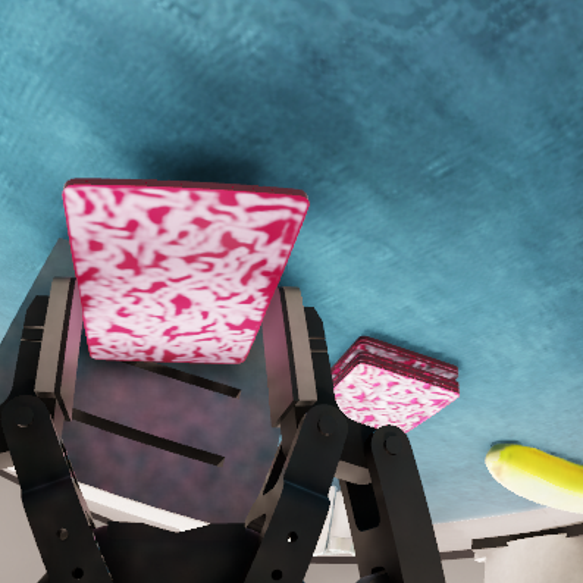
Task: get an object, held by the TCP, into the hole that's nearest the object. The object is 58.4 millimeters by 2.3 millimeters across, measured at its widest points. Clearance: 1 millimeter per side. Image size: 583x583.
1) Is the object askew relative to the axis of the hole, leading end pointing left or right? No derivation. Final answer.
Right
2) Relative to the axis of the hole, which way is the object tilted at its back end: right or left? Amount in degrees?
Left, 4 degrees
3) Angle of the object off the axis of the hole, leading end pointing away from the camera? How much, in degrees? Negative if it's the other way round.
2
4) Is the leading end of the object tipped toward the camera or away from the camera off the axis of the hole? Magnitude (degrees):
Away, 2 degrees
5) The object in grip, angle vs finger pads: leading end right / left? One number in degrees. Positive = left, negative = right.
0
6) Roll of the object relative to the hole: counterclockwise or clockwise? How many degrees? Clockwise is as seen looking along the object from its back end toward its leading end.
Counterclockwise, 16 degrees
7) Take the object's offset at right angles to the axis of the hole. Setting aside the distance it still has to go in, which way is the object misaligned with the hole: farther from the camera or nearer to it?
Farther
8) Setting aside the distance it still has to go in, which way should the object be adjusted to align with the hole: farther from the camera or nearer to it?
Nearer
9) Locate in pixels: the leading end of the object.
[167, 359]
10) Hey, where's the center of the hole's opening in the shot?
[166, 371]
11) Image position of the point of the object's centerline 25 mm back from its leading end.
[171, 326]
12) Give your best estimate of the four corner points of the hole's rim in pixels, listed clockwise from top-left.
[94, 342], [241, 389], [239, 399], [90, 351]
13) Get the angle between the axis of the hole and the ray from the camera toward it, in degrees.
27 degrees
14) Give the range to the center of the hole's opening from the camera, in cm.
18.4 cm
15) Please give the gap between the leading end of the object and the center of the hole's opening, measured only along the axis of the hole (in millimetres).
4.6 mm
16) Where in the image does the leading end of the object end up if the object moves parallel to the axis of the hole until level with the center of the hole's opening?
[166, 364]
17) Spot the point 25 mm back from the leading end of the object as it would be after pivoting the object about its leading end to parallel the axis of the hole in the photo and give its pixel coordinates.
[177, 325]
